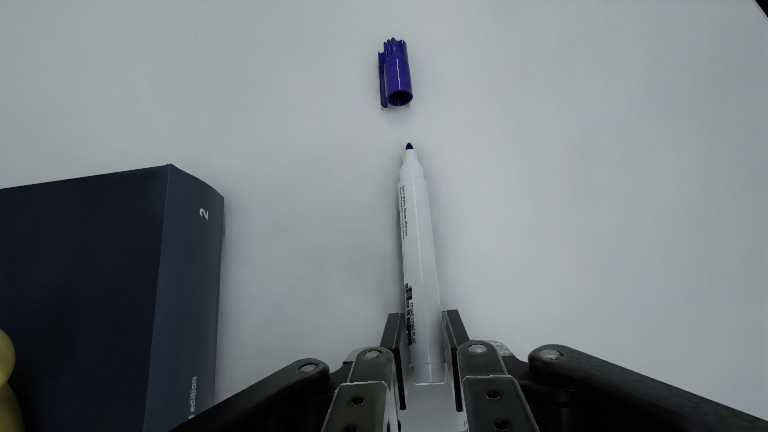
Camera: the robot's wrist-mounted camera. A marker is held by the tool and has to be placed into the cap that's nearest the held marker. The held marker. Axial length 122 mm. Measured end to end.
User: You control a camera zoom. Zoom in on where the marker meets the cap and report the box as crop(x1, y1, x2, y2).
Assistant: crop(330, 30, 490, 190)
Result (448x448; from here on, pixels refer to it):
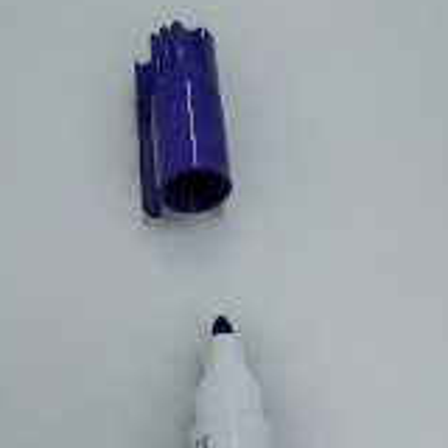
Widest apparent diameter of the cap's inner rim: 63 px
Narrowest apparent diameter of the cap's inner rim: 40 px
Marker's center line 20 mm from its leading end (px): [227, 396]
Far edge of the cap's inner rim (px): [197, 210]
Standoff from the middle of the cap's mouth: 28.0 mm
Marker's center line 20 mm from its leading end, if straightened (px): [230, 407]
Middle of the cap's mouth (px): [195, 191]
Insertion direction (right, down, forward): [-0.07, -0.95, 0.30]
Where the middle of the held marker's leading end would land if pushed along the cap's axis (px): [209, 199]
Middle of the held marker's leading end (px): [221, 316]
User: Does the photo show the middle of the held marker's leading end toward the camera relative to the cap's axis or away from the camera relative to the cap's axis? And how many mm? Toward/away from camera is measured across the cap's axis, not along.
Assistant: Away, 3.3 mm
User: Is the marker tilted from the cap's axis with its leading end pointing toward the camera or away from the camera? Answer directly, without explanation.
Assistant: Away
